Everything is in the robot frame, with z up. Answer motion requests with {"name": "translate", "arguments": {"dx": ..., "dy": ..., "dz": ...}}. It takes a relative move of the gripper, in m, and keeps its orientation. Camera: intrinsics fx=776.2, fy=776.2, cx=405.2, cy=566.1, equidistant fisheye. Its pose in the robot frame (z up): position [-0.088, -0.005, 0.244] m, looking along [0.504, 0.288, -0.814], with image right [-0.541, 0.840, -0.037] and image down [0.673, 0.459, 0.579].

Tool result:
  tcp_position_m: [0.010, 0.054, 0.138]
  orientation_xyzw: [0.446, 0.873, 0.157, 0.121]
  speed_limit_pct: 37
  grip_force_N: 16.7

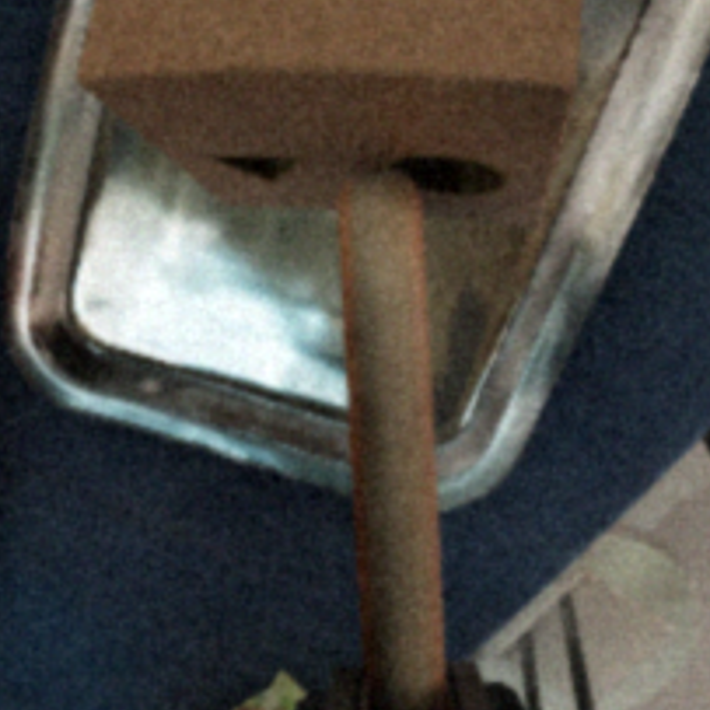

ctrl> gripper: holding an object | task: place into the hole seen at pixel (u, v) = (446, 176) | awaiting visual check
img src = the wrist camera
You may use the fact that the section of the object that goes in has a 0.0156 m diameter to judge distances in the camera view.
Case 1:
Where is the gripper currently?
[0.010, 0.054, 0.138]
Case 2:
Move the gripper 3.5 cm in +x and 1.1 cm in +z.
{"name": "translate", "arguments": {"dx": 0.035, "dy": 0.000, "dz": 0.011}}
